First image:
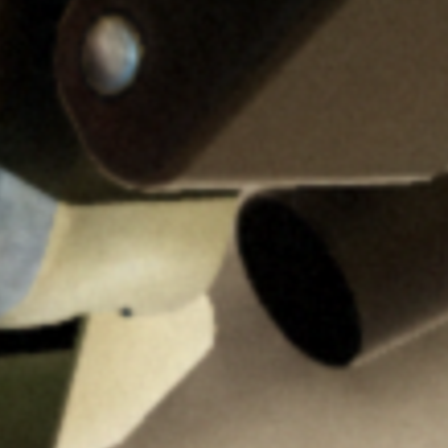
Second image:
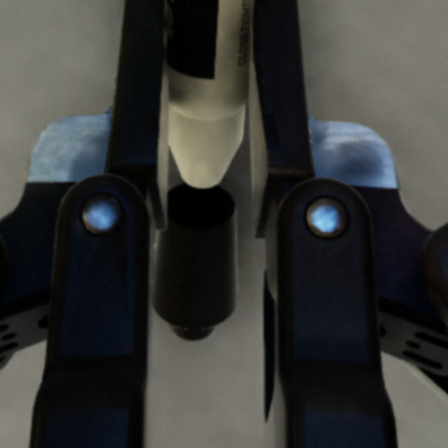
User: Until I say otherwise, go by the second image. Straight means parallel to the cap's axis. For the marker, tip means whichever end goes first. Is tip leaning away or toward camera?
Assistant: away
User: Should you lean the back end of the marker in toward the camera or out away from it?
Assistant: away
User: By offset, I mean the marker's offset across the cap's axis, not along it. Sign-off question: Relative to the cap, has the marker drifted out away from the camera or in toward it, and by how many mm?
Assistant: In toward the camera, 4.2 mm
